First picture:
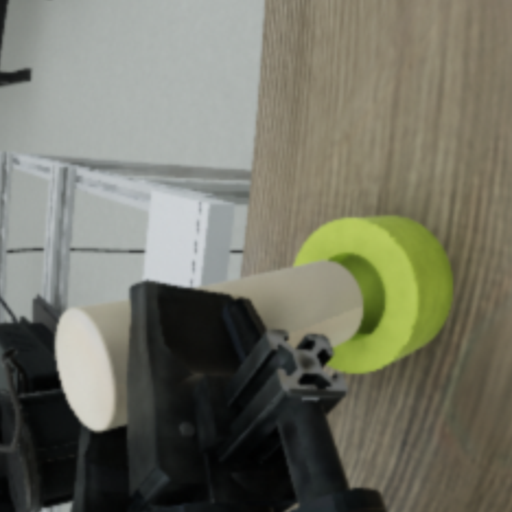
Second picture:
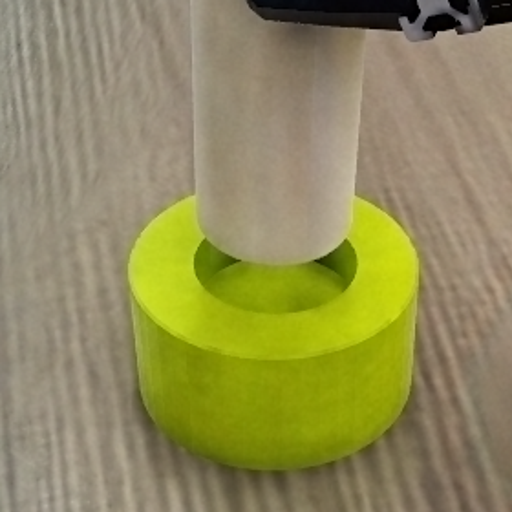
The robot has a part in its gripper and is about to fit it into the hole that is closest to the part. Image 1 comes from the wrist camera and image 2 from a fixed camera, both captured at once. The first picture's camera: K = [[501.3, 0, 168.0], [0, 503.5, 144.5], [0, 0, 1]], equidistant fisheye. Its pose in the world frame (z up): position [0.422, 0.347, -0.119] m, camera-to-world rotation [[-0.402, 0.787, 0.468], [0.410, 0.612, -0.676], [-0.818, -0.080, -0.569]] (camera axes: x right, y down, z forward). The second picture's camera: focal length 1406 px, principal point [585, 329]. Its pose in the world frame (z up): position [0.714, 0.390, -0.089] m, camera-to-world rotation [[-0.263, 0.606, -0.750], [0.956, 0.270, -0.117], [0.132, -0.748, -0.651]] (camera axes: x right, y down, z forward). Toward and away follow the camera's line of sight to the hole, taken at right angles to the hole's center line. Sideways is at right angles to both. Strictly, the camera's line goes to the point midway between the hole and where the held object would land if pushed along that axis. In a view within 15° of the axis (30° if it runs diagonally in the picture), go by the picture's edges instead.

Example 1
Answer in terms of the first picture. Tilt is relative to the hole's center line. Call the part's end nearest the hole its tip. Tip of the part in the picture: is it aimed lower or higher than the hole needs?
higher
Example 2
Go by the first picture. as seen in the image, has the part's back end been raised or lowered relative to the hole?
it's been lowered.
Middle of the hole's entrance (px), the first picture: [347, 297]
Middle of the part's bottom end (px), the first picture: [328, 302]
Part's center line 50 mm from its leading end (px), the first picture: [216, 337]
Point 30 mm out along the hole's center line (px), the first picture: [292, 310]
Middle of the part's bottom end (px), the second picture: [274, 217]
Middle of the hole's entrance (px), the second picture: [276, 261]
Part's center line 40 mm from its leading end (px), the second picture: [279, 38]
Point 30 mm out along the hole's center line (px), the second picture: [274, 133]
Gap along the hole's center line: 0.0112 m
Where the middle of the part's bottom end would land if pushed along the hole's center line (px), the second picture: [275, 262]
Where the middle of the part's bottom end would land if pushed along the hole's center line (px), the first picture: [346, 298]
